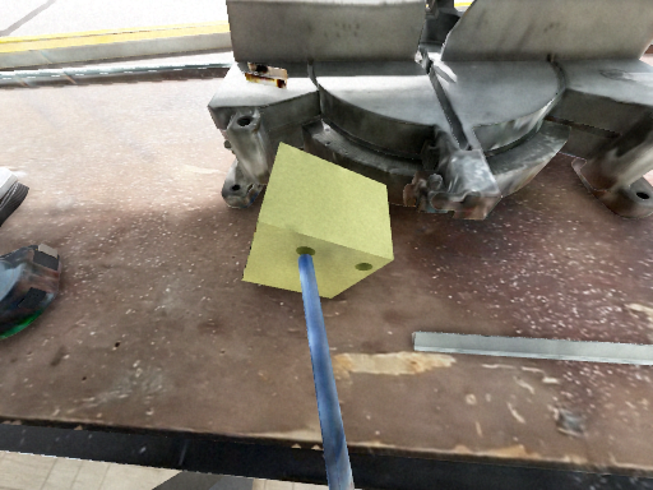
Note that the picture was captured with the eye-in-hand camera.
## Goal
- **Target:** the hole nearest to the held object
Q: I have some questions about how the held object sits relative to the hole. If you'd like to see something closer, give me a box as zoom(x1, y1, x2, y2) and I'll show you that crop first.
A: zoom(220, 220, 350, 350)
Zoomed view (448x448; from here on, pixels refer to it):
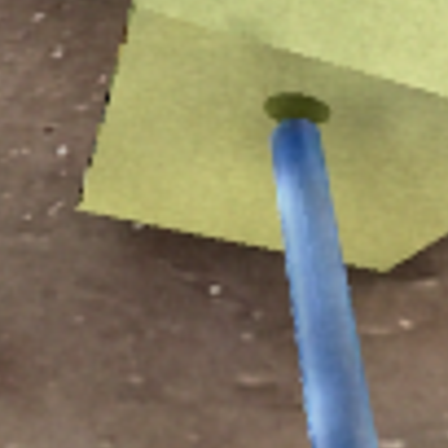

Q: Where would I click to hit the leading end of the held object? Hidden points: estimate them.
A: (293, 128)

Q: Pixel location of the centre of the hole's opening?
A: (297, 110)

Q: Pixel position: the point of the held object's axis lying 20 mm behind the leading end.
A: (311, 243)

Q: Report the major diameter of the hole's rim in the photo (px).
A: 69

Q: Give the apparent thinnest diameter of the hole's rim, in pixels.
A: 33

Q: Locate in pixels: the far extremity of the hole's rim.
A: (295, 126)

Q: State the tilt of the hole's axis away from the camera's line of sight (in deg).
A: 61

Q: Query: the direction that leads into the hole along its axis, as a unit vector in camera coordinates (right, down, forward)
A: [0.07, -0.85, 0.51]

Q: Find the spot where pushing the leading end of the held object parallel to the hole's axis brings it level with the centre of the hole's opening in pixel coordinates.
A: (297, 102)

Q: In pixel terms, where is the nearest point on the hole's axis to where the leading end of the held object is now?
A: (293, 136)

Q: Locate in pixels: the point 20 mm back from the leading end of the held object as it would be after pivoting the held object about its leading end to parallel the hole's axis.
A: (277, 250)

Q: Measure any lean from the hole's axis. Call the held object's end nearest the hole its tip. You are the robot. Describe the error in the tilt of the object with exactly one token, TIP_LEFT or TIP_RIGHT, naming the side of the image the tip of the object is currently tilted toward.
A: TIP_LEFT

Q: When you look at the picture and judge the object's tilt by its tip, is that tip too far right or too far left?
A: The tip is too far left.

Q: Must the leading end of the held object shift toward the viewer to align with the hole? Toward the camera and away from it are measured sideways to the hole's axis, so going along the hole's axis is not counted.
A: no

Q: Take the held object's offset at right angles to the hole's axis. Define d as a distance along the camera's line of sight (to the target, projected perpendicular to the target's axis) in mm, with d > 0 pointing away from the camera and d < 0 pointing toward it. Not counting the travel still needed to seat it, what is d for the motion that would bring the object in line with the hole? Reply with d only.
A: 3

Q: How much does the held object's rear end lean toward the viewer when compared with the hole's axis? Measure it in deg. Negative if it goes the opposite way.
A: 7

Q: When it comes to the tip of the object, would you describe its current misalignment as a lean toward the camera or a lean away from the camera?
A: Away
